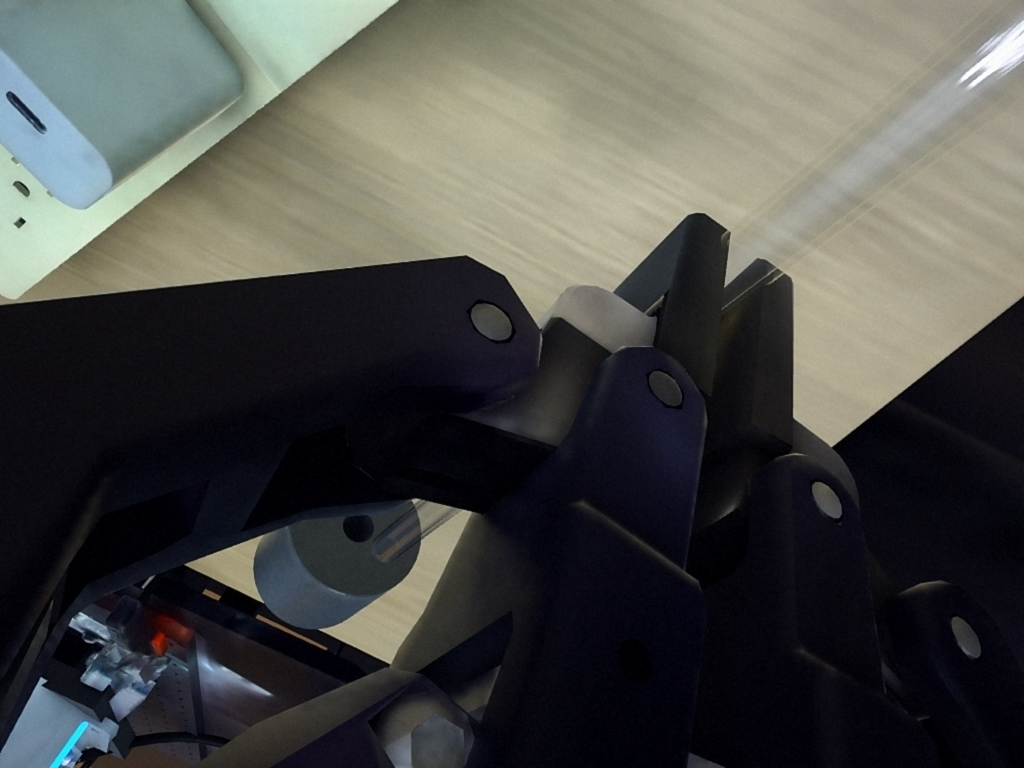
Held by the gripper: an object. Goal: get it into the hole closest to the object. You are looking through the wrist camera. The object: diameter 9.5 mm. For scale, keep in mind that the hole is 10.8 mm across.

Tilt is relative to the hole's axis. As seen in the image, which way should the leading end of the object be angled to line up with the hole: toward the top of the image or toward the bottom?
bottom
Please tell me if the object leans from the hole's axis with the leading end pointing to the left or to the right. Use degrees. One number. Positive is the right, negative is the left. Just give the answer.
4
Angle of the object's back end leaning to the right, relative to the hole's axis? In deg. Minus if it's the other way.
-4
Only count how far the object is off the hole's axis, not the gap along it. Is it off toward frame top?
No
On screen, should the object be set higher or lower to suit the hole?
higher
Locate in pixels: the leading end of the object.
x=385, y=548
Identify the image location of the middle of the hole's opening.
x=358, y=526
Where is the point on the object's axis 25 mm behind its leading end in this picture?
x=409, y=528
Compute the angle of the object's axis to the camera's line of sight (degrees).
22
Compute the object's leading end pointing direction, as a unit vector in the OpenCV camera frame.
[-0.44, 0.42, 0.79]
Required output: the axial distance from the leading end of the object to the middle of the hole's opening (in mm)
2.4
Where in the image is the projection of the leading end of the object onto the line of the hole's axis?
x=361, y=524
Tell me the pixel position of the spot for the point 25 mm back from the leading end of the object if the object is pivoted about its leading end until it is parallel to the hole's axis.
x=416, y=523
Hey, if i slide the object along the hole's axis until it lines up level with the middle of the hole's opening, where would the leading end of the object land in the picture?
x=382, y=550
